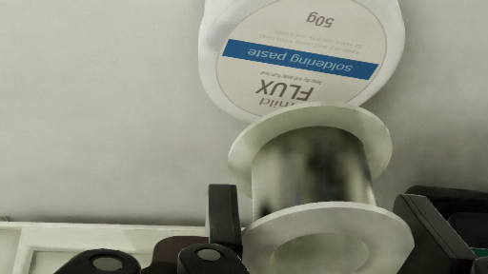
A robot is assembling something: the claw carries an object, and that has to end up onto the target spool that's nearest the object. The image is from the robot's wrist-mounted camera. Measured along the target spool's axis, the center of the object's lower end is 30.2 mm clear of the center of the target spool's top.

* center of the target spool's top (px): (298, 63)
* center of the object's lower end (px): (307, 158)
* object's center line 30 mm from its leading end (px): (317, 251)
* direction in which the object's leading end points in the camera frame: [0.04, -0.81, 0.59]
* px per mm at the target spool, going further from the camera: 2.6
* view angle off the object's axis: 50°
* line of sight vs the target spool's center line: 41°
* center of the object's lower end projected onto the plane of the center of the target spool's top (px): (299, 83)
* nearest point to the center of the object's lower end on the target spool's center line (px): (307, 138)

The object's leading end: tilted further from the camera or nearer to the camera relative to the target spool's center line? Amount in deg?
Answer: nearer, 1°

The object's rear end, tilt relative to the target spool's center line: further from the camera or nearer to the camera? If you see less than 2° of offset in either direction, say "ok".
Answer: ok

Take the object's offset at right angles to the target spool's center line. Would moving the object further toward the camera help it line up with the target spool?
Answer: Yes
